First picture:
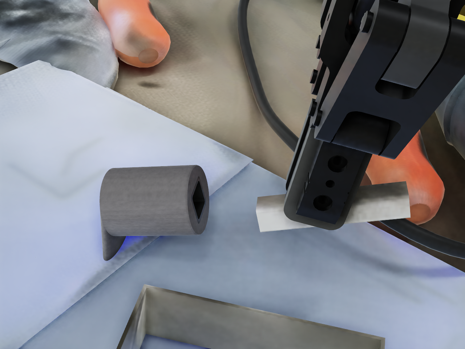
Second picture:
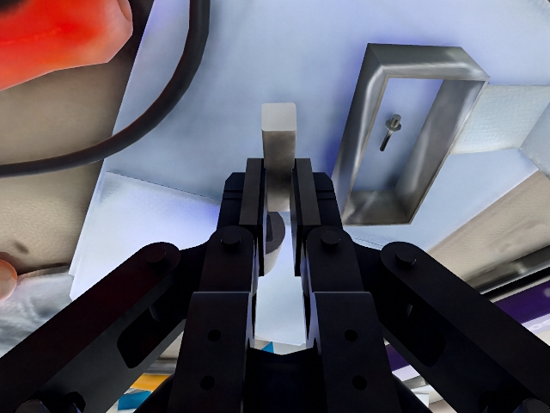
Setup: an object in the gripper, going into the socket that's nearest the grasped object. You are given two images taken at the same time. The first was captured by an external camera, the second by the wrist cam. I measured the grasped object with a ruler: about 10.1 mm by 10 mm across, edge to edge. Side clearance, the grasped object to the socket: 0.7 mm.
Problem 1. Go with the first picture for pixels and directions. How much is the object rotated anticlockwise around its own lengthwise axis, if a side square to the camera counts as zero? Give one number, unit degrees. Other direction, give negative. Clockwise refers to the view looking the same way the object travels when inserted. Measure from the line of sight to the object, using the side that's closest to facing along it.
+34
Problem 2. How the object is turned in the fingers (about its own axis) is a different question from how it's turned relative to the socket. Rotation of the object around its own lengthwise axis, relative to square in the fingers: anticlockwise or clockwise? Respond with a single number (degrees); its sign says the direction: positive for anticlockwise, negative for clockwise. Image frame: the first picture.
+1
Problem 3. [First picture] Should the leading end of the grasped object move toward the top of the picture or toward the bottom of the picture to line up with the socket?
up
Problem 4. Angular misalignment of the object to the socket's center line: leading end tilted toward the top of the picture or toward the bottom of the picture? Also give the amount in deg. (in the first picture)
5° down
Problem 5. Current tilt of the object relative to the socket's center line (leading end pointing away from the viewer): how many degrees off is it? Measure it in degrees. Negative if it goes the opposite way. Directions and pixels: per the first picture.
-5
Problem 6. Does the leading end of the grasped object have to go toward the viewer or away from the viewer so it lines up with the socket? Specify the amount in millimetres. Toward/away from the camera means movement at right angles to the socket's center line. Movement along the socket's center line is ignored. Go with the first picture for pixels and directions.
5.1 mm away
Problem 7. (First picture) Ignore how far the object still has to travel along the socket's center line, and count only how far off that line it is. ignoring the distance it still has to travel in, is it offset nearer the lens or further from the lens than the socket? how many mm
nearer the lens, 5.1 mm
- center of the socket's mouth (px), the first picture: (198, 199)
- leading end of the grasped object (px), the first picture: (259, 214)
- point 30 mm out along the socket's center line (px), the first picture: (274, 198)
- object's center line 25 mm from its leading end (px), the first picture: (326, 207)
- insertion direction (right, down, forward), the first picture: [-0.96, 0.03, 0.27]
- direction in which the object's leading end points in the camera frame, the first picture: [-0.98, 0.11, 0.18]
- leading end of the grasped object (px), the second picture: (279, 200)
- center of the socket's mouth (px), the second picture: (257, 228)
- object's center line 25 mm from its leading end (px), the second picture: (279, 169)
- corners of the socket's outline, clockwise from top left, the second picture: (244, 218), (267, 216), (270, 238), (246, 240)
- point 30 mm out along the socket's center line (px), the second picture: (261, 198)
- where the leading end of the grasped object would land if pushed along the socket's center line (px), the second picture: (272, 225)
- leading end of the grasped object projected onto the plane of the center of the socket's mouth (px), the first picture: (194, 215)
